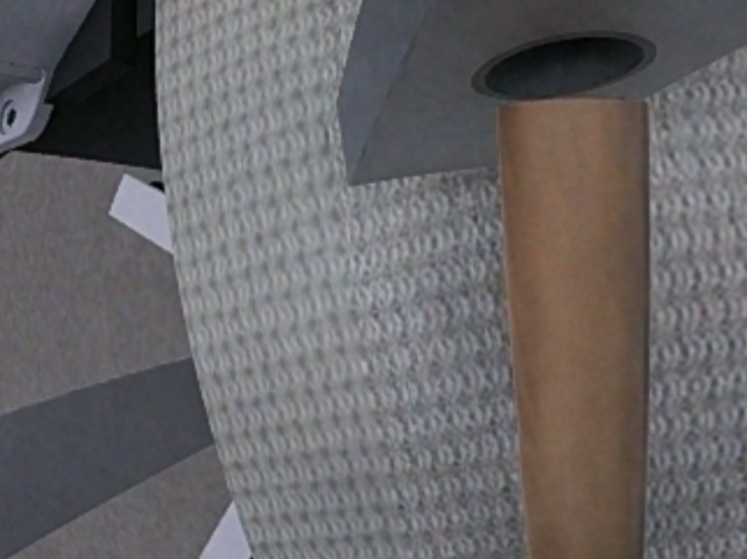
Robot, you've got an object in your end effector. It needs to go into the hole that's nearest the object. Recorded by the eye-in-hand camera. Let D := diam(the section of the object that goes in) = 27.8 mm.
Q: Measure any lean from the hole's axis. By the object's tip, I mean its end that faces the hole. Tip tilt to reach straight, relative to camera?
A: 12° away from the camera.
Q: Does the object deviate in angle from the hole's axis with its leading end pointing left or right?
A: right
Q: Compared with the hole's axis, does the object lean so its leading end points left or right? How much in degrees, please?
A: right, 9 deg
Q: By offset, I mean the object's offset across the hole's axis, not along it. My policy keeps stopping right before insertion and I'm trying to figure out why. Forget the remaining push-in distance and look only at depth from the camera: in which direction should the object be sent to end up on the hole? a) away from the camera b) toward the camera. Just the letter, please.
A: b
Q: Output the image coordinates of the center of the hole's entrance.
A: (564, 69)
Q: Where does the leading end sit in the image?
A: (572, 103)
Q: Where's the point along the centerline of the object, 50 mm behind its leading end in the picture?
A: (581, 357)
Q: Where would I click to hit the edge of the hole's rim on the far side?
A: (569, 91)
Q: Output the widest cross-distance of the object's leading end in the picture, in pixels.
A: 152 px
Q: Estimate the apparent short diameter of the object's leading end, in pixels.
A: 10 px
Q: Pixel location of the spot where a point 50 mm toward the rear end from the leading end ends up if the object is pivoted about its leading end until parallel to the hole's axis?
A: (621, 368)
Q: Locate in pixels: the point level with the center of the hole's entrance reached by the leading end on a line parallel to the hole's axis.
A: (566, 77)
